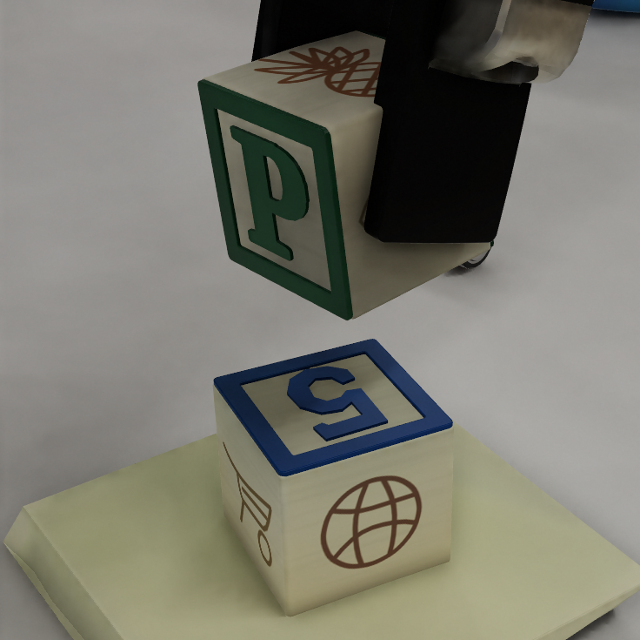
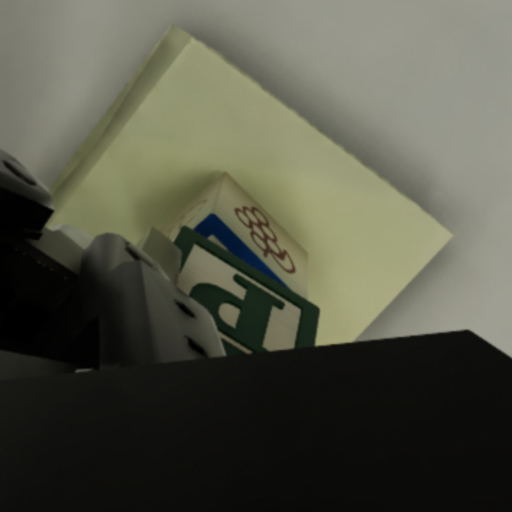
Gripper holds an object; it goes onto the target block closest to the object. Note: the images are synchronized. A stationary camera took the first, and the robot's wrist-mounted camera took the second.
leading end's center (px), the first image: (361, 254)
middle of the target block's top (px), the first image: (331, 399)
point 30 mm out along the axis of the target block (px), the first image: (325, 231)
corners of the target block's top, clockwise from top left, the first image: (209, 378), (374, 336), (456, 421), (279, 474)
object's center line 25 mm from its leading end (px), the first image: (344, 103)
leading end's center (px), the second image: (213, 323)
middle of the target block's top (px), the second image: (211, 302)
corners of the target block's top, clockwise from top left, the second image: (117, 298), (211, 211), (309, 307), (212, 389)
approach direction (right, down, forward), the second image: [0.13, -0.23, 0.96]
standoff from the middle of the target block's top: 0.0231 m
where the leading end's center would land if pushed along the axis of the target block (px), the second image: (224, 271)
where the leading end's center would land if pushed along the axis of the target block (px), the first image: (363, 378)

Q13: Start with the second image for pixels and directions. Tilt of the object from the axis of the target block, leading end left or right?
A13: right

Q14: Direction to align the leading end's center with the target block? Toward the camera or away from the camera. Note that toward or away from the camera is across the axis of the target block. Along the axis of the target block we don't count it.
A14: away

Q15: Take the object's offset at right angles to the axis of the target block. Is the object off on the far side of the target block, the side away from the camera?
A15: No

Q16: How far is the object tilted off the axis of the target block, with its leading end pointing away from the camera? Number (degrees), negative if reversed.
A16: -3

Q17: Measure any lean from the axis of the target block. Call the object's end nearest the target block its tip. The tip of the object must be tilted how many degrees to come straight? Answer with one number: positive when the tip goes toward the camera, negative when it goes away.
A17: -3°

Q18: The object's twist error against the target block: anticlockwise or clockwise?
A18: The twist error is anticlockwise.

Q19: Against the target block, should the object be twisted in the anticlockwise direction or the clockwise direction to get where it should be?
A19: clockwise

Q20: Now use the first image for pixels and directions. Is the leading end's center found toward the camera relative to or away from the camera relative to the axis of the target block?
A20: away

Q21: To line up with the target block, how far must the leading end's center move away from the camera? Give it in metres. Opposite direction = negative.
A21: -0.0059

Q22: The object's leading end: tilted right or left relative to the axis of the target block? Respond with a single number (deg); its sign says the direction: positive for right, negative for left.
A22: 5
